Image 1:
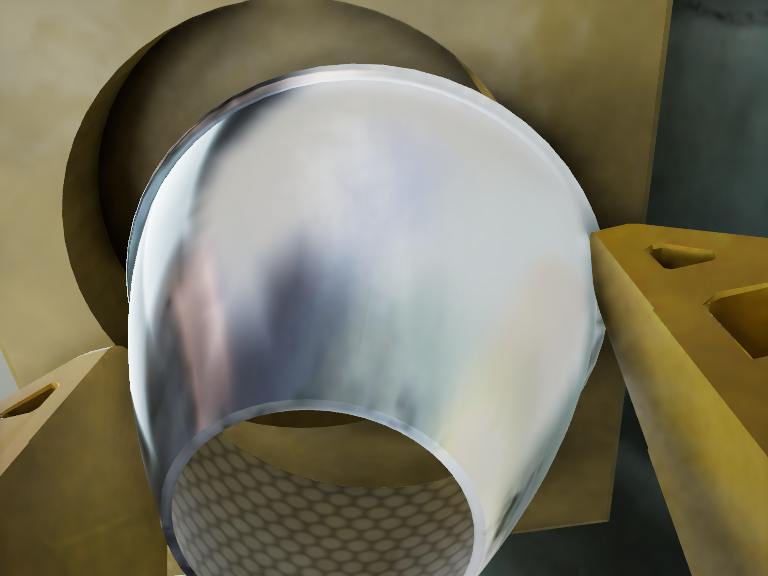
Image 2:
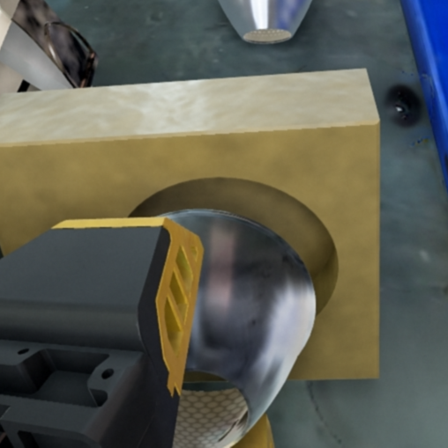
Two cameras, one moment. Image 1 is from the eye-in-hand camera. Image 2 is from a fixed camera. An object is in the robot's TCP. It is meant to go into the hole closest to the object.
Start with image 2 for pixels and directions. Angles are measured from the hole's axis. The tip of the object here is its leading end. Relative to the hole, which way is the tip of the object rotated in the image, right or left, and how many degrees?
Left, 2 degrees
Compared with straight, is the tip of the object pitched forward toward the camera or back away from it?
The tip is pitched back away from the camera.
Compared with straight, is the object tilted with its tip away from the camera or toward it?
It's tilted with its tip away from the camera.
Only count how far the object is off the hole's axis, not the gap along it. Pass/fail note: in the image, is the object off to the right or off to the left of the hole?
Off to the left
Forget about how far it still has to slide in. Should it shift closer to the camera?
Yes
